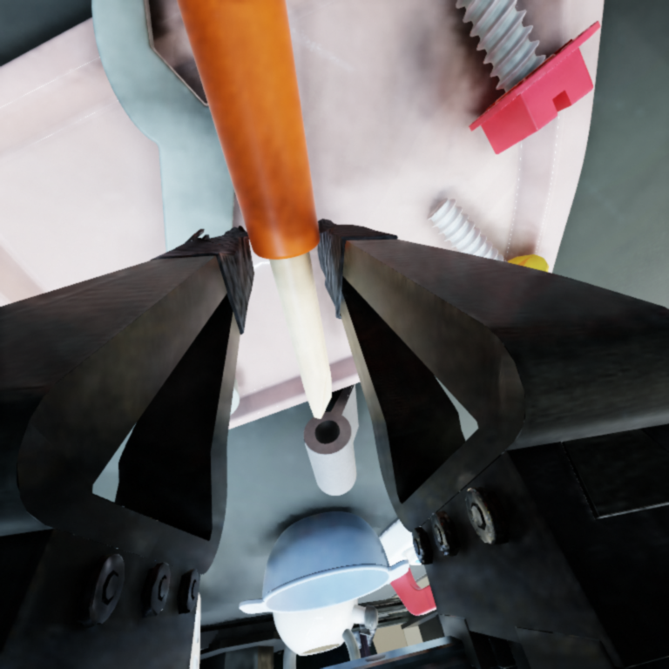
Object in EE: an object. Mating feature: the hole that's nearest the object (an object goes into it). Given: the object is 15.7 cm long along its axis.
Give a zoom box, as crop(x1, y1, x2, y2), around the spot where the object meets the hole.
crop(250, 310, 410, 470)
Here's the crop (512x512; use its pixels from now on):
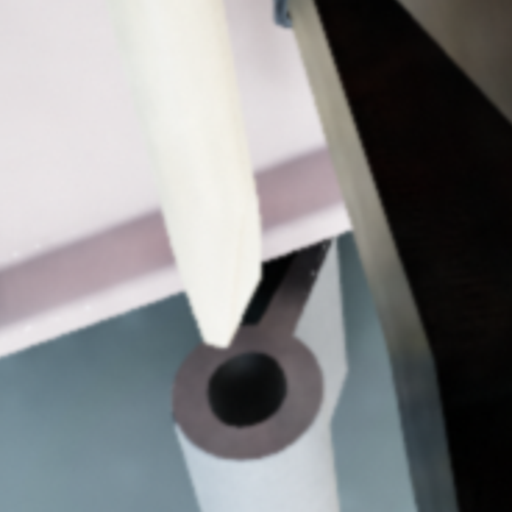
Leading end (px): (233, 310)
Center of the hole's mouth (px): (247, 388)
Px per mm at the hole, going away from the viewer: 5.4
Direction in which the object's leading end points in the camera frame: [0.11, 0.77, 0.63]
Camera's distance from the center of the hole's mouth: 15.8 cm
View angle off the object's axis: 37.1 degrees
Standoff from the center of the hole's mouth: 24 mm
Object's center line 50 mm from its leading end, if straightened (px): (177, 31)
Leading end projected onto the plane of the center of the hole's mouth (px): (252, 402)
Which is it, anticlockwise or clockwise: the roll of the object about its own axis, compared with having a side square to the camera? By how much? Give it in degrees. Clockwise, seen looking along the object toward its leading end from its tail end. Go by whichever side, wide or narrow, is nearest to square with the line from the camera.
Clockwise, 33.1 degrees
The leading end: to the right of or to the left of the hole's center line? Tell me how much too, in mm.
0 mm
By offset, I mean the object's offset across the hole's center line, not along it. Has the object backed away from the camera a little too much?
No
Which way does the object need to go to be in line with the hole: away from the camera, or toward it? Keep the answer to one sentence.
It needs to go away from the camera.
